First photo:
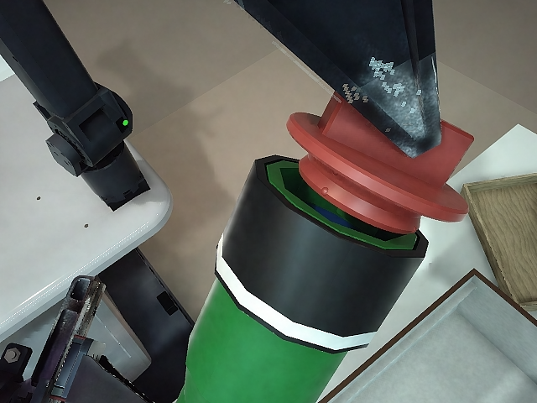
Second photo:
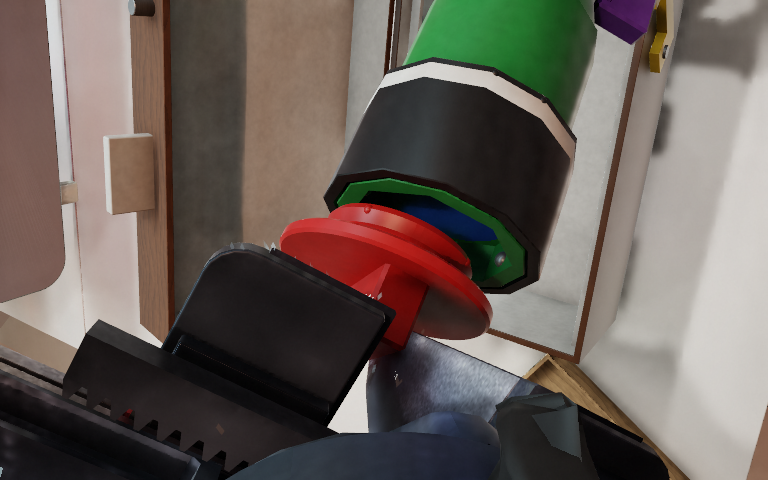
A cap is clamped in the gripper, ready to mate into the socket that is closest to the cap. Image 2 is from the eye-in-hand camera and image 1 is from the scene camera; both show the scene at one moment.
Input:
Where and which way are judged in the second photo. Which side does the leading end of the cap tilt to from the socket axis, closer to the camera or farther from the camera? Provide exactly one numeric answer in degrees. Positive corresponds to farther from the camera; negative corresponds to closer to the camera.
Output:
-2

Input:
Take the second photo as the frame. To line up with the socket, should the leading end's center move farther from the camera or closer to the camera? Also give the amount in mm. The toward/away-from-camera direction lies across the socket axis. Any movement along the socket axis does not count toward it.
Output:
0.6 mm farther

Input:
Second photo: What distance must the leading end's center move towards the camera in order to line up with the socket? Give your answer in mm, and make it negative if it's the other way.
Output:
-0.6

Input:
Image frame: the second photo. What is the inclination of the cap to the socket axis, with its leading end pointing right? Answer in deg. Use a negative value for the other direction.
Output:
0
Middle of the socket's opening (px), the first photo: (342, 200)
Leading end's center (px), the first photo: (356, 196)
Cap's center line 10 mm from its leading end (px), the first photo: (372, 168)
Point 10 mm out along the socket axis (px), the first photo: (356, 173)
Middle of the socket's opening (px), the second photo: (428, 238)
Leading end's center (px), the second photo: (400, 244)
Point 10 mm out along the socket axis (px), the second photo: (415, 271)
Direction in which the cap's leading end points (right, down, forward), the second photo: [0.37, -0.85, 0.37]
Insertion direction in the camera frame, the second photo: [0.36, -0.84, 0.40]
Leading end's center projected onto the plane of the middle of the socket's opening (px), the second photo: (407, 229)
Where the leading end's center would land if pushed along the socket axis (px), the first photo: (348, 209)

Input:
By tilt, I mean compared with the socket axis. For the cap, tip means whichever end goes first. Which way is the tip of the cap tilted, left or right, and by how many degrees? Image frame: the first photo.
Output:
Left, 2 degrees

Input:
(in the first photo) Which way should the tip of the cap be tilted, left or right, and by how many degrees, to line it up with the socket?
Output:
Right, 2 degrees

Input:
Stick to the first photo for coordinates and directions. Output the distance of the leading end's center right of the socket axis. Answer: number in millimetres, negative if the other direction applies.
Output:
3.2
